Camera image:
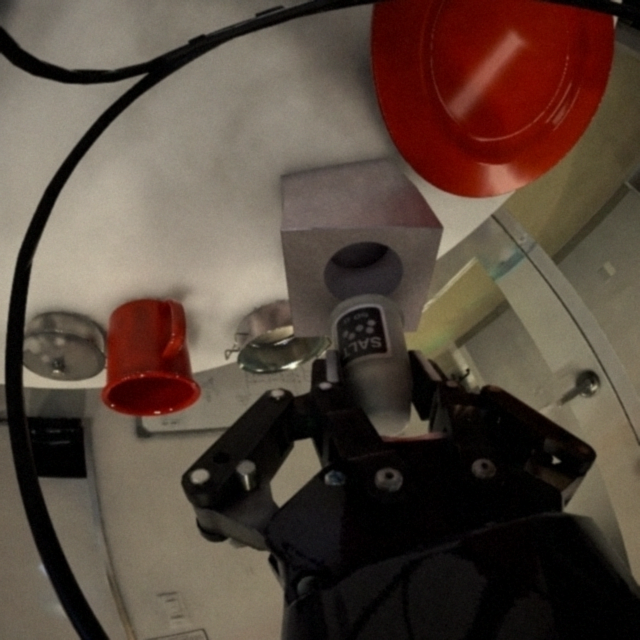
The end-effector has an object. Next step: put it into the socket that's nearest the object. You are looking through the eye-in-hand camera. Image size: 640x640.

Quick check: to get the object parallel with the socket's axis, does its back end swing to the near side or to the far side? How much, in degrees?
Far side, 5 degrees
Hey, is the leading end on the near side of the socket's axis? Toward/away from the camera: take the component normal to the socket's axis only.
No
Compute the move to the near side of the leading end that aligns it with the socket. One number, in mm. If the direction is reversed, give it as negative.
22.7
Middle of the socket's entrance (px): [364, 275]
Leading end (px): [365, 322]
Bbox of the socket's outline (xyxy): [323, 241, 403, 304]
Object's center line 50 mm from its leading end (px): [376, 391]
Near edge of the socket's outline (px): [357, 242]
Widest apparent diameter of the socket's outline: 80 px
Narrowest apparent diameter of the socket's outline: 61 px
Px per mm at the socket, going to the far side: 1.3
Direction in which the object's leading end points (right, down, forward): [-0.01, -0.67, 0.74]
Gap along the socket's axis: 16.9 mm
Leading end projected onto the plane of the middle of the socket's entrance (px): [362, 303]
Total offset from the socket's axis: 23.1 mm
